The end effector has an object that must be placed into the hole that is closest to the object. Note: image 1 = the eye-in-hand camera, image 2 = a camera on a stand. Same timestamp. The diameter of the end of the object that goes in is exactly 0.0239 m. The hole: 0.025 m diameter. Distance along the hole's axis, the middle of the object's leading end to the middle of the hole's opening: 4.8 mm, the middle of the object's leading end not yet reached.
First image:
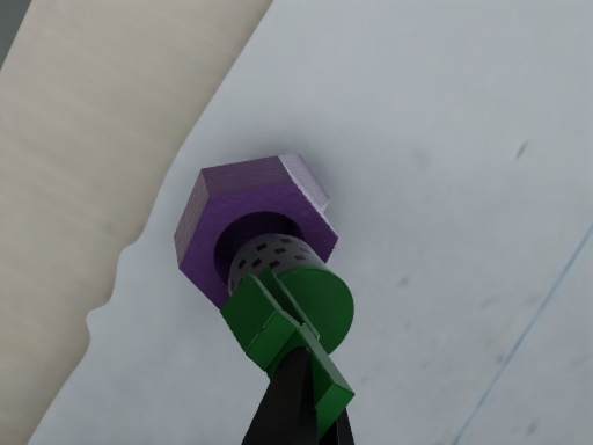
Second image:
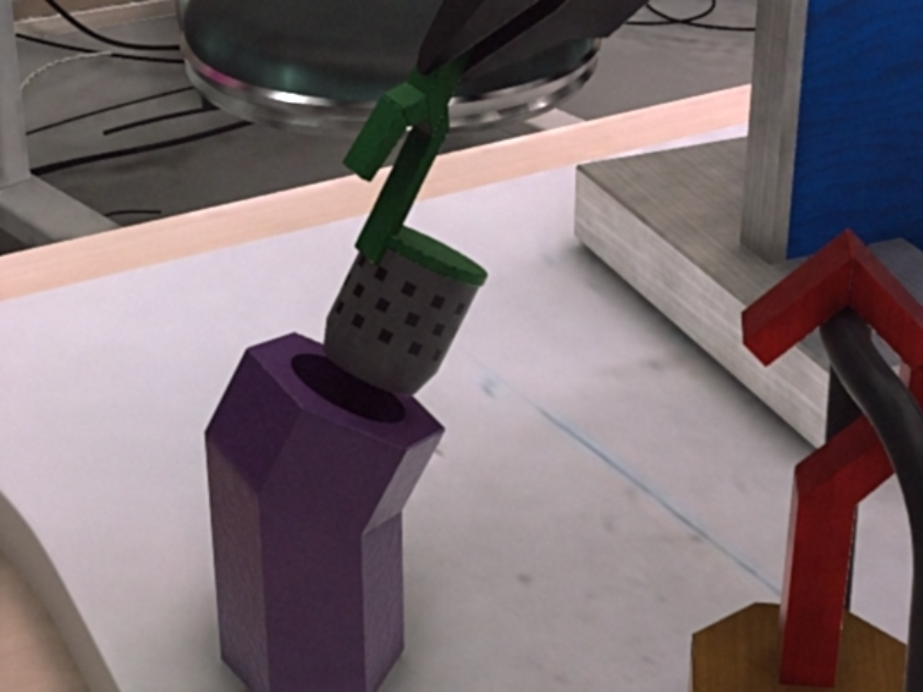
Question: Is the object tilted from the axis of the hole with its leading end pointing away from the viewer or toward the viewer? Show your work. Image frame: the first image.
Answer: If it were straight, the object would be seen about 32° from end-on
It's seen about 30° from end-on
Its tail end leans 32 - 30 = 2° toward the viewer, so its leading end points away from the viewer
=> Away
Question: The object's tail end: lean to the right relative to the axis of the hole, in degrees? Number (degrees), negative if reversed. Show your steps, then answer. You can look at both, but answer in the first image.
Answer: Leading end at (267, 269)
50 mm back along its center line: (342, 375)
If it were straight, that would be at (316, 394)
The difference has a component of 30.4 px to the right
At about 5.13 px/mm, that's 30.4 / 5.13 = 5.9 mm
Its tail end leans asin(5.9 / 50) = 7° that way, so its leading end points to the left
=> 7
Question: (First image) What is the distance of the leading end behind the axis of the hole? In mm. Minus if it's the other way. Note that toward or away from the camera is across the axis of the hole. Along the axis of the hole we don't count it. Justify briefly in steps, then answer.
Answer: The first image: leading end at (267, 269), hole at (260, 254)
The second image: leading end at (368, 371), hole at (348, 387)
Let g be the gap along the axis, d the offset away from the first image's camera, and s the offset to the right in the first image
s ≈ 0.3 mm
In the first image it looks 4.2 mm out along the axis: 0.5 g + 0.86 d = 4.2
In the second image it looks 4.6 mm out along the axis: 0.94 g - 0.02 d + 0.33 s = 4.6
Solving: g = 4.8 mm, d = 2.1 mm
=> 2.1
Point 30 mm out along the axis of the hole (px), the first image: (285, 317)
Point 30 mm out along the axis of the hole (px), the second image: (417, 256)
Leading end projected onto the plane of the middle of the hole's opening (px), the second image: (358, 392)
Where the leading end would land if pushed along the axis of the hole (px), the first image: (264, 260)
